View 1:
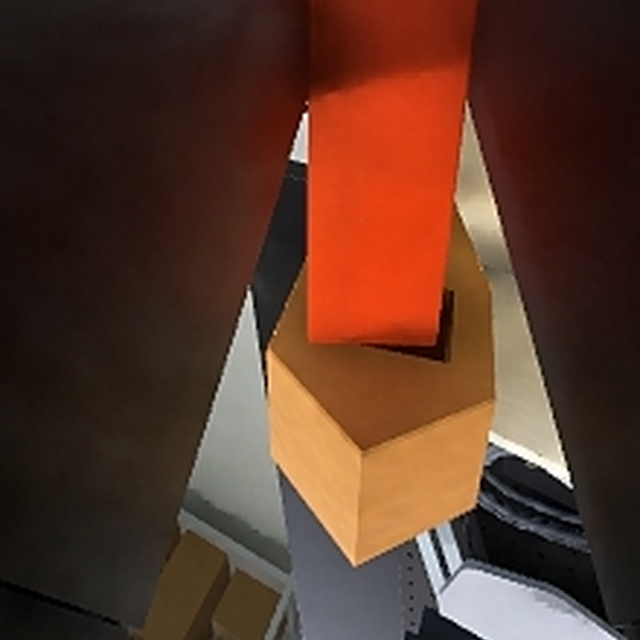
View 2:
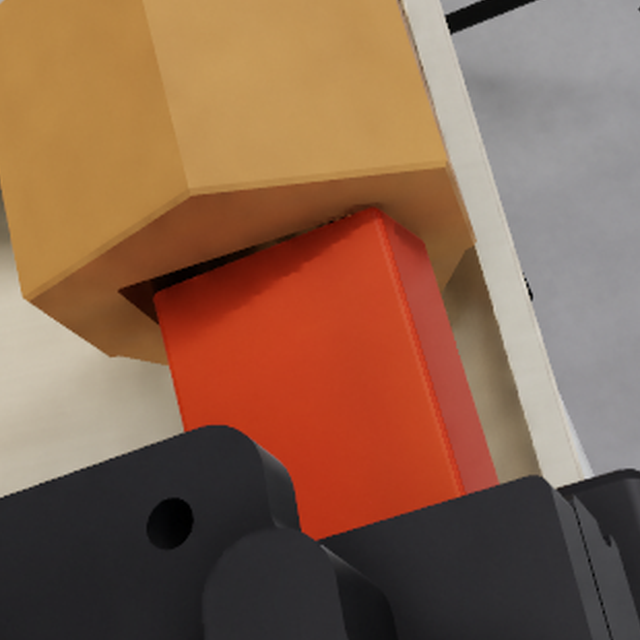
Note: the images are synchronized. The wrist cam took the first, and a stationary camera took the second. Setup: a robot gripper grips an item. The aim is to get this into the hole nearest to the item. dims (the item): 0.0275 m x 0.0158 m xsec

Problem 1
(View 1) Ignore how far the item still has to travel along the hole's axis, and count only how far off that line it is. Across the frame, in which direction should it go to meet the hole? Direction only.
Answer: right
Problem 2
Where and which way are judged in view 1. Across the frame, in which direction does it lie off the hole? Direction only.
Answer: left
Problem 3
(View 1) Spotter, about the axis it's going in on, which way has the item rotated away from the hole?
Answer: Counterclockwise
